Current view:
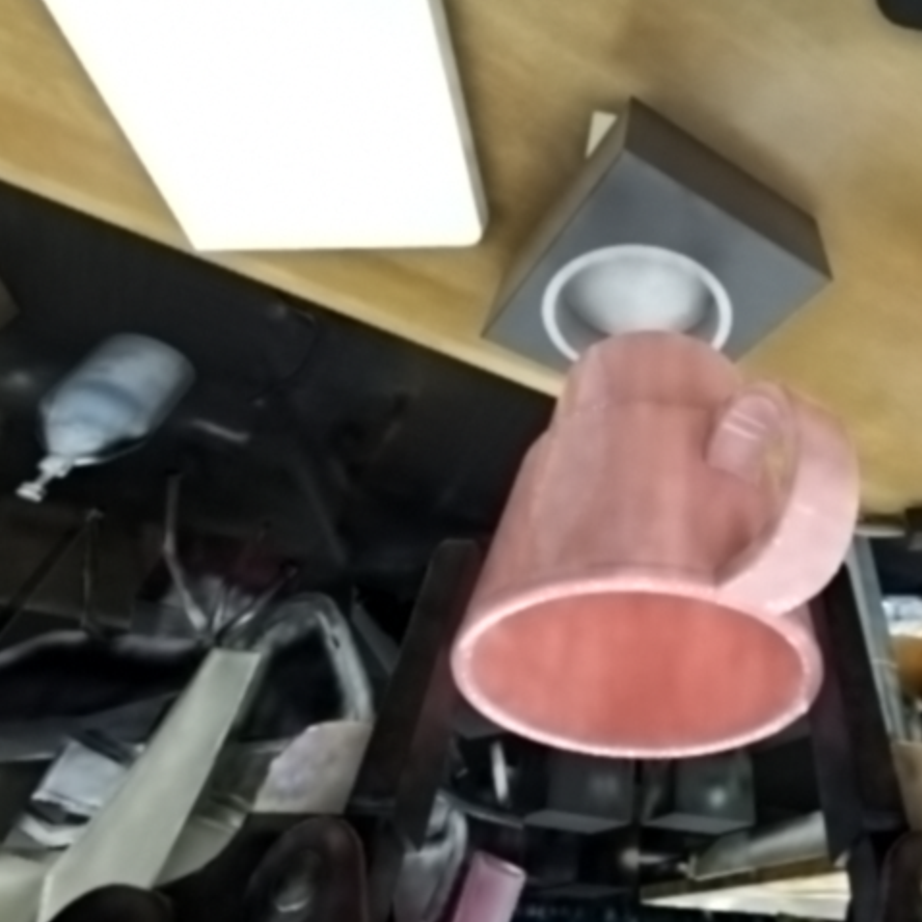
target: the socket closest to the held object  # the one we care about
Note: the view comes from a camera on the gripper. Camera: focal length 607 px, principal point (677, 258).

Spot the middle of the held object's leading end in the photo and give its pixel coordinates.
(654, 398)

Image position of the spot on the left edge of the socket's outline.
(553, 314)

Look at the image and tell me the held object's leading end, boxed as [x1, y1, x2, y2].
[563, 327, 745, 458]

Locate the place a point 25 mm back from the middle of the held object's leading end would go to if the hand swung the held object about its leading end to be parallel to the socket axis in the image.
(650, 487)

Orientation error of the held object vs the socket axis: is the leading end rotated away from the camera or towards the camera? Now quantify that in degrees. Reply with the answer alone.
6.4° away

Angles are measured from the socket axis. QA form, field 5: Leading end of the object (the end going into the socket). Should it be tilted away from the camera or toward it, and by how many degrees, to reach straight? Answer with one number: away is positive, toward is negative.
-6.4°

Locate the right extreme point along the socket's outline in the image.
(720, 324)

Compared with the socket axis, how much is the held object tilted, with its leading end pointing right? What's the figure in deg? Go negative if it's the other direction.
0.6

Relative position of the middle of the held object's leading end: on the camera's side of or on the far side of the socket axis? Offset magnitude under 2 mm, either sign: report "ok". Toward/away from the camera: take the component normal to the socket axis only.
camera's side

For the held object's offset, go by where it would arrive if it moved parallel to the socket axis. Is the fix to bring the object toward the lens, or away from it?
Away from the lens, 6.7 mm.

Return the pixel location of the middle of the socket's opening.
(637, 319)

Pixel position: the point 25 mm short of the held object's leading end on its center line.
(649, 479)

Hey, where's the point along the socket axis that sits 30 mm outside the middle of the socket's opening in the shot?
(630, 397)

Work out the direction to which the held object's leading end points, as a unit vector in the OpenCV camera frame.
[0.01, -0.54, 0.84]

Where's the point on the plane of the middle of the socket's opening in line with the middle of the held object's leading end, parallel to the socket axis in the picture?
(658, 305)

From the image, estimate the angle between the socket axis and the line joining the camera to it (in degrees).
44.9

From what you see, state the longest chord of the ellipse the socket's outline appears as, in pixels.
167

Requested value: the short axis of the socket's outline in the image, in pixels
119

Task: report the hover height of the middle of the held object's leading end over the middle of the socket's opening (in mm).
34.9

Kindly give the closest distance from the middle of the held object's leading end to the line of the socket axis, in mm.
9.2
